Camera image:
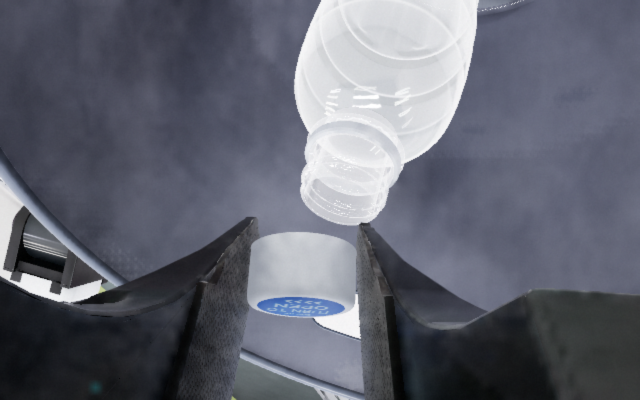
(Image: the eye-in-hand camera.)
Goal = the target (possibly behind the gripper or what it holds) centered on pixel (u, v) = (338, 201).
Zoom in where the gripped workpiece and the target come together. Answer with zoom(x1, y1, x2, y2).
zoom(190, 110, 430, 350)
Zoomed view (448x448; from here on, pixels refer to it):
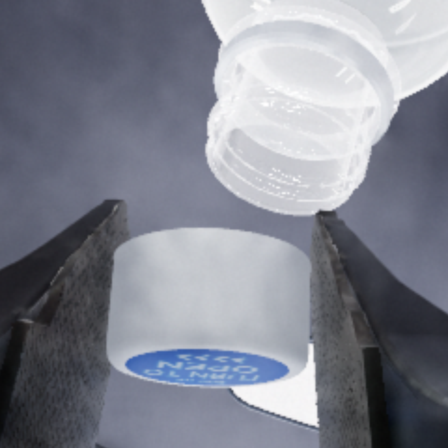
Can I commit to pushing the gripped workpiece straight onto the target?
Not yet. Swing the gripped workpiece's back end 15 degrees left and 9 degrees towards the camera, pivoting on its leading end. Move the gripped workpiece 5 mm right and 7 mm towards the camera. Then slide it straight on.
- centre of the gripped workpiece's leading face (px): (212, 264)
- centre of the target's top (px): (278, 171)
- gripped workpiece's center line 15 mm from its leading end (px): (207, 359)
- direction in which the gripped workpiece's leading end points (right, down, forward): [0.03, -0.90, 0.44]
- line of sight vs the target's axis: 54 degrees
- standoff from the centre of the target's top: 16 mm
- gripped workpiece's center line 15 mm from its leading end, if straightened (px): (182, 348)
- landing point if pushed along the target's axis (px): (239, 183)
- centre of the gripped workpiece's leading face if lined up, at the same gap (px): (251, 253)
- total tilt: 18 degrees
